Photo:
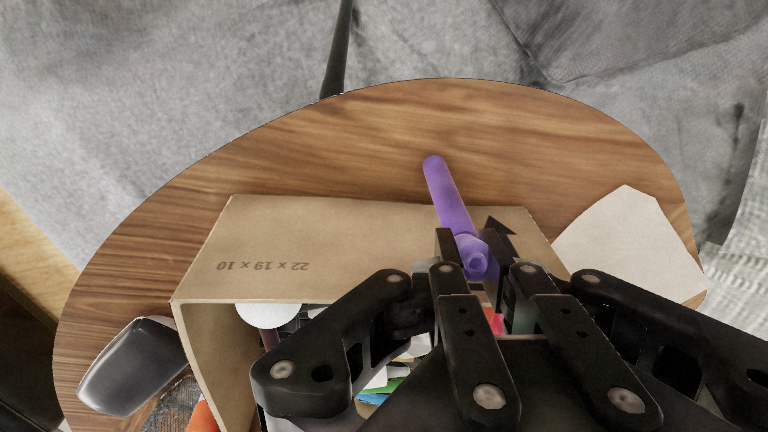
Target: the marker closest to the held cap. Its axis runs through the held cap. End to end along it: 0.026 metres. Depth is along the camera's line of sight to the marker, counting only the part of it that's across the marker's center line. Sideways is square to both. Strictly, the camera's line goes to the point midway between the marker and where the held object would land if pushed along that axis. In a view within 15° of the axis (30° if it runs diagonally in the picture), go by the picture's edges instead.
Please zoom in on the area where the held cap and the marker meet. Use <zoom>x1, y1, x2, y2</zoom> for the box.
<zoom>370, 200, 520, 350</zoom>
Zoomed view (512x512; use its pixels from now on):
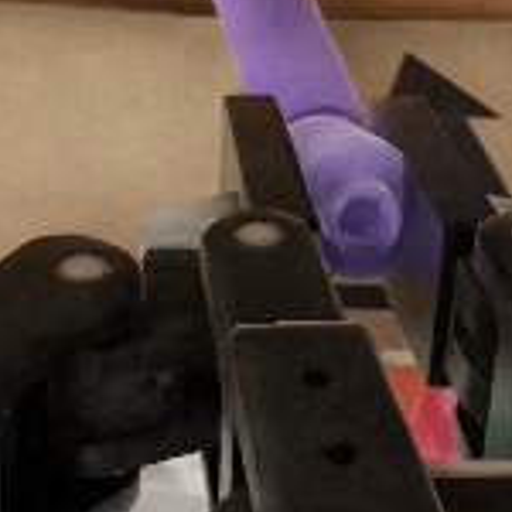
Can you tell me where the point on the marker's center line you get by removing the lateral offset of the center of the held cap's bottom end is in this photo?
[344, 213]
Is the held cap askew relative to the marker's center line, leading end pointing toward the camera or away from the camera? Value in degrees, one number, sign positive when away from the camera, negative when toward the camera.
25.5
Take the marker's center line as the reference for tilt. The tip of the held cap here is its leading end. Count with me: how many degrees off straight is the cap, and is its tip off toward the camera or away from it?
25.5 degrees, away from the camera.
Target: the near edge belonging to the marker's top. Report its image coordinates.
[307, 109]
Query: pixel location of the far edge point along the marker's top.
[333, 182]
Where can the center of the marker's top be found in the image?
[320, 146]
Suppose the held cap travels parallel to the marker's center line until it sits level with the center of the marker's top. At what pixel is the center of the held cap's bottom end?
[297, 103]
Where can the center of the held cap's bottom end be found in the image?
[319, 169]
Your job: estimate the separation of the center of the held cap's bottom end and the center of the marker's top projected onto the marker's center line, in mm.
15.3 mm
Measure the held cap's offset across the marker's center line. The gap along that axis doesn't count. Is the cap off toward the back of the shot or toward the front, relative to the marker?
Toward the front
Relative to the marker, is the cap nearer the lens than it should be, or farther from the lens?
Nearer
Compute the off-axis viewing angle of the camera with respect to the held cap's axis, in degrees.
17.8°
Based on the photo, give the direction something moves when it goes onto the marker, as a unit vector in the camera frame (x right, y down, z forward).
[-0.04, -0.57, 0.82]
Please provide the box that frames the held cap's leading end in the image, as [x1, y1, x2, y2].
[262, 113, 377, 224]
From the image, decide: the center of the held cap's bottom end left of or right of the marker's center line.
left
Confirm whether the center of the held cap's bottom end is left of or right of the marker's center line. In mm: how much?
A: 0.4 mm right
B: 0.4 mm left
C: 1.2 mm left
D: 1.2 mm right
C
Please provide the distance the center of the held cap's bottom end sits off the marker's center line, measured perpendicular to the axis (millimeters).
9.6 mm
